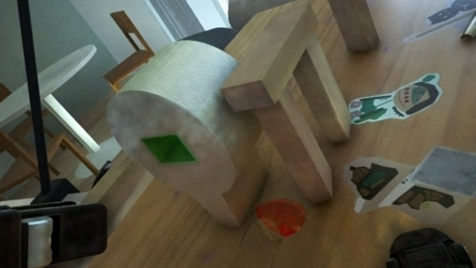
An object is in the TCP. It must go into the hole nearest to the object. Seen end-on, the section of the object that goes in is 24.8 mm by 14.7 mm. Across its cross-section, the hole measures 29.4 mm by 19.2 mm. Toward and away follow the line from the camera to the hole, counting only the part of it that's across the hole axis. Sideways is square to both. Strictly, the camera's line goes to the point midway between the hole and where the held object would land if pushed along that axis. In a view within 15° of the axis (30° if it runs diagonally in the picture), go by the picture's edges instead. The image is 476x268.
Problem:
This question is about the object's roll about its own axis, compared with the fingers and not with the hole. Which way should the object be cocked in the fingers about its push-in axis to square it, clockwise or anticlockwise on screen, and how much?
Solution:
clockwise, 8.3°
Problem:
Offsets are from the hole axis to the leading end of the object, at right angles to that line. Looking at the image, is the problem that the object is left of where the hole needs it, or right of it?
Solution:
It's left of it.
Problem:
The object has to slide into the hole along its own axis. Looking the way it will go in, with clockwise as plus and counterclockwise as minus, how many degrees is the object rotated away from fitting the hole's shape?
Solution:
-8.4°
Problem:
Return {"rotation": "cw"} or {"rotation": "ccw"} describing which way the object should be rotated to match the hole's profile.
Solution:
{"rotation": "cw"}
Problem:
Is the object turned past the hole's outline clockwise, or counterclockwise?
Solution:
counterclockwise
